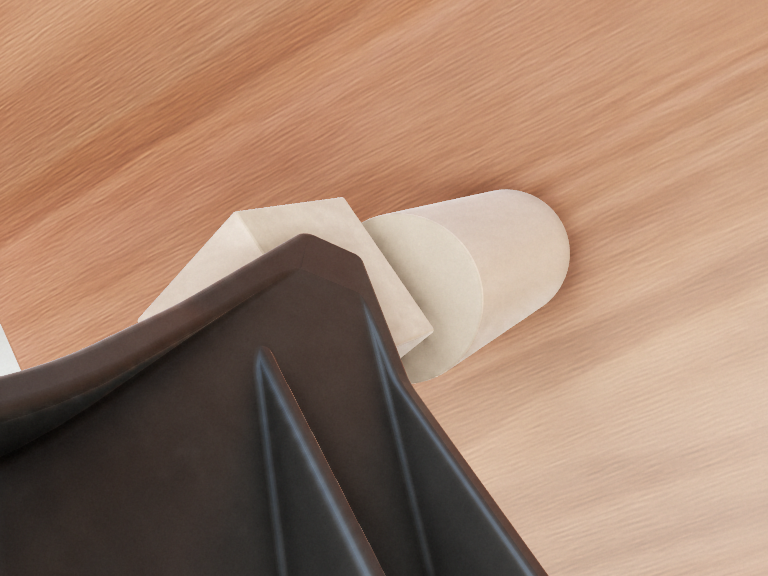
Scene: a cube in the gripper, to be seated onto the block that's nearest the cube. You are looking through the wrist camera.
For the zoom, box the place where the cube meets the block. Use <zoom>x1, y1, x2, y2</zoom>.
<zoom>110, 150, 510, 550</zoom>
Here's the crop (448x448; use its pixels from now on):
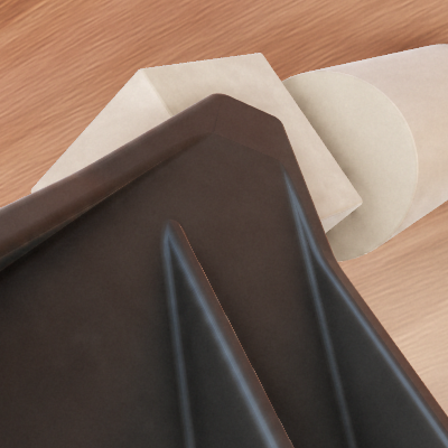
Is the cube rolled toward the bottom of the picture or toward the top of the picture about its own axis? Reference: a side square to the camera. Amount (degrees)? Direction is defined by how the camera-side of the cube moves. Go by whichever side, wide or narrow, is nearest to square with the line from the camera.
up, 19 degrees
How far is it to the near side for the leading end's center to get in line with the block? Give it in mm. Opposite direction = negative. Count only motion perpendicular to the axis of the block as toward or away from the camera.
10.1
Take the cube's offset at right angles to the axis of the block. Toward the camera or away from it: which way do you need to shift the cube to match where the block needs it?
Toward
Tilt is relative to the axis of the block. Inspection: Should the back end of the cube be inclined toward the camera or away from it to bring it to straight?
The back end should be inclined 16° toward the camera.
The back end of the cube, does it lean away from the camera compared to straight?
Yes
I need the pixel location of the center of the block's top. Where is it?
(322, 167)
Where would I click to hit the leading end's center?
(253, 178)
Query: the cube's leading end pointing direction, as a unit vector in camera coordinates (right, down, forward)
[0.53, -0.17, 0.83]
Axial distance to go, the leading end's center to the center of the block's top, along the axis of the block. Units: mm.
5.1 mm
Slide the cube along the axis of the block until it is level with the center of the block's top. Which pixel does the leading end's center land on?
(264, 175)
